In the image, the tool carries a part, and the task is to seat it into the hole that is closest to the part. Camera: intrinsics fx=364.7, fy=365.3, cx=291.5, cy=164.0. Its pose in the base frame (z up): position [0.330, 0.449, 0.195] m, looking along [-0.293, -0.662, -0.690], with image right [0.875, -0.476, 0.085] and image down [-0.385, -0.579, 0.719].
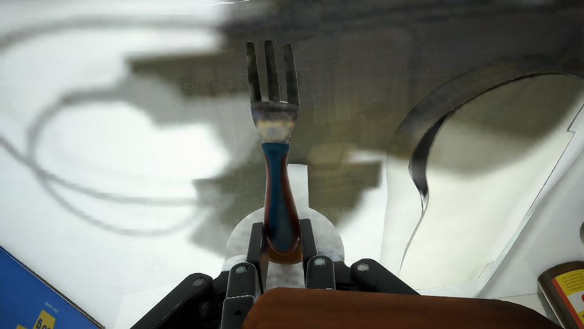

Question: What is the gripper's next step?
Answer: Swing the part's back end 3 deg to the near side, pivoting on its leading end. Move the part 3.3 mm to the far side. Then push it straight in.
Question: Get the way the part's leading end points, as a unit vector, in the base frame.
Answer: [-0.46, -0.89, 0.05]
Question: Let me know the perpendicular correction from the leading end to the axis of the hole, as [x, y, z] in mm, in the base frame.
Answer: [0.5, -0.3, -3.3]
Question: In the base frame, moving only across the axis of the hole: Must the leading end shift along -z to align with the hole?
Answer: Yes
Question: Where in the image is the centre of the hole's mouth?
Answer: x=284, y=250
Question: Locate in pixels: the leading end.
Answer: x=283, y=252
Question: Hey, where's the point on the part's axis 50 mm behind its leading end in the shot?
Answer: x=280, y=198
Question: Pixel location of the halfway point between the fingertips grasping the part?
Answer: x=283, y=235
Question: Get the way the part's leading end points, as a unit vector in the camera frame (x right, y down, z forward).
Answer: [0.02, 0.73, 0.69]
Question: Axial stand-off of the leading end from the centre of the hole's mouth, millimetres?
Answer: 3.1 mm
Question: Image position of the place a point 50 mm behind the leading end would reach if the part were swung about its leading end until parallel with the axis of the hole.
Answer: x=281, y=202
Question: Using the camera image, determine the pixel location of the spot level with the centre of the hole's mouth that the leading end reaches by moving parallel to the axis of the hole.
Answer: x=284, y=255
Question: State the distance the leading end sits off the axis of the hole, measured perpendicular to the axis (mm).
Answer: 3.4 mm
